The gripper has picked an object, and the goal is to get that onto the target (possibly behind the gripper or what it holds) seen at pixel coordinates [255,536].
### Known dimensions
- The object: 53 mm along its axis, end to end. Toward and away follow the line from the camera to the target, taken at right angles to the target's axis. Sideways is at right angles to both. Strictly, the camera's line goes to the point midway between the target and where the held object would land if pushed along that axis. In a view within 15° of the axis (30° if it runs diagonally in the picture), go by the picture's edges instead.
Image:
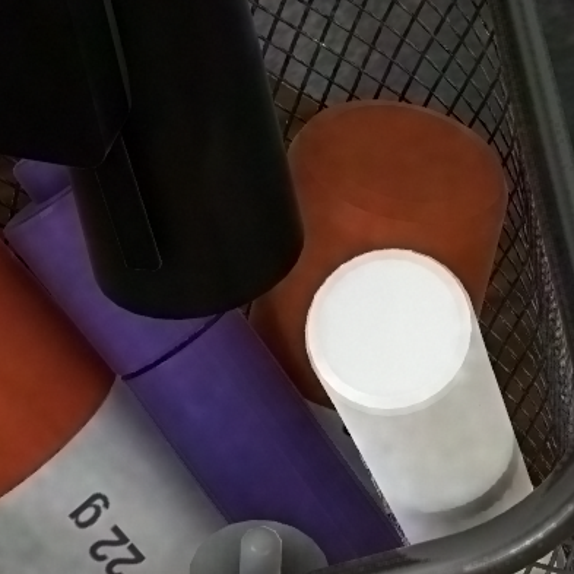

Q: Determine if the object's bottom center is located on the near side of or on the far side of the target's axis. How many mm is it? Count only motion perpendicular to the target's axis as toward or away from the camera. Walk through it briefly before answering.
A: Bottom at (199, 251), target at (255, 536)
Gap along the axis ≈ 40.1 mm
Pushed straight on, it lands at (331, 536)
Its miss has a component of 32.7 px to the near side
Scale that way ≈ 7.49 px/mm
Offset = 32.7 / 7.49 = 4.4 mm
Answer: 4.4 mm to the near side
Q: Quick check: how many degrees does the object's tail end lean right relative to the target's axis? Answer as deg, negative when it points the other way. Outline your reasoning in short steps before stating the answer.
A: Bottom at (199, 251)
20 mm back along its center line: (151, 60)
If it were straight, that would be at (120, 79)
The difference has a component of 36.9 px right
At about 12.36 px/mm, that's 36.9 / 12.36 = 3.0 mm
Its tail end leans asin(3.0 / 20) = 9° that way, so its bottom points left
Answer: +9
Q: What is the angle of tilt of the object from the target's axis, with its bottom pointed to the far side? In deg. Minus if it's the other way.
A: -3
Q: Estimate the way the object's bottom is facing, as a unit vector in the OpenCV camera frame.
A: [0.13, 0.72, 0.68]
